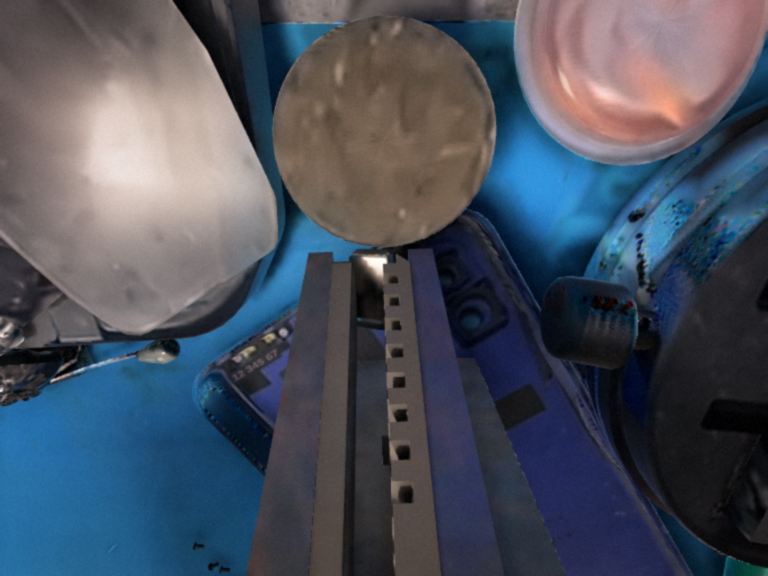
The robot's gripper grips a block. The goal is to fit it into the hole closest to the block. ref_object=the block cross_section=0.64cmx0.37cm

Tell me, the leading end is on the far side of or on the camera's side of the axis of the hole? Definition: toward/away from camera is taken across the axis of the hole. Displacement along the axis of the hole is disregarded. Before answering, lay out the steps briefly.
Leading end at [373, 325], hole at [410, 449]
Gap along the axis ≈ 24.3 mm
Pushed straight in, it lands at [377, 444]
Its miss has a component of 5.5 px away from the camera
Scale that way ≈ 3.82 px/mm
Offset = 5.5 / 3.82 = 1.4 mm
So: far side
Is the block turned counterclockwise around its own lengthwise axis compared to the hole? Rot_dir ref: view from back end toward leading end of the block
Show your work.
Across its leading end, its midline runs from [355, 324] to [392, 327]
Matched to the hole, that would run from [354, 325] to [392, 325]
So it's rolled about 13° clockwise
So: no
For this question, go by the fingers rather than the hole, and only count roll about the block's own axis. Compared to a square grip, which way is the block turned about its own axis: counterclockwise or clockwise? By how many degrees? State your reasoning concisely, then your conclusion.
Across its leading end, its midline runs from [355, 324] to [392, 327]
Square in the fingers, that would run from [354, 326] to [392, 325]
So it's rolled about 13° clockwise
So: clockwise, 13 deg
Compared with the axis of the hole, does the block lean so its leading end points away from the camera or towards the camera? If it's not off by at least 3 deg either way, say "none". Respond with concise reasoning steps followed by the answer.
If it were straight, the block would be seen about 65° from end-on
It's seen about 65° from end-on
Its back end leans 65 - 65 = 0°
So: none
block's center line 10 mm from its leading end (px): [372, 267]
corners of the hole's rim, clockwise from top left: [381, 435], [436, 434], [442, 464], [382, 465]
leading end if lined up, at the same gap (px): [410, 328]
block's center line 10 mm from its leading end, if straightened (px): [371, 267]
